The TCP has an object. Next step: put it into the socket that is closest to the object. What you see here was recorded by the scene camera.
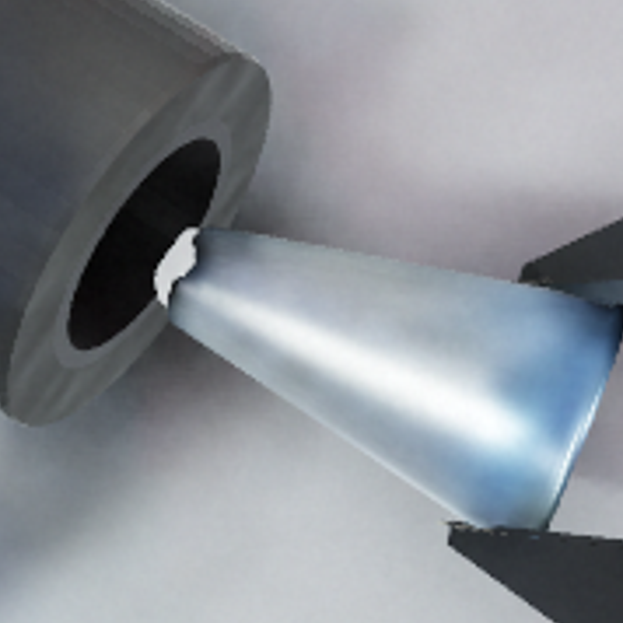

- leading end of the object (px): (163, 262)
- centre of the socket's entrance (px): (146, 245)
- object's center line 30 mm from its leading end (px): (573, 430)
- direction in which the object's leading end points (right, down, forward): [-0.92, -0.36, 0.17]
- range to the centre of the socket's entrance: 14.6 cm
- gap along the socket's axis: 1.7 mm
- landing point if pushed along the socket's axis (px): (143, 249)
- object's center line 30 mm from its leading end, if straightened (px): (532, 506)
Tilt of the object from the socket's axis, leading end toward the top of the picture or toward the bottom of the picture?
down
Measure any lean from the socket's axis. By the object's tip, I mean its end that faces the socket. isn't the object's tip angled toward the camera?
yes
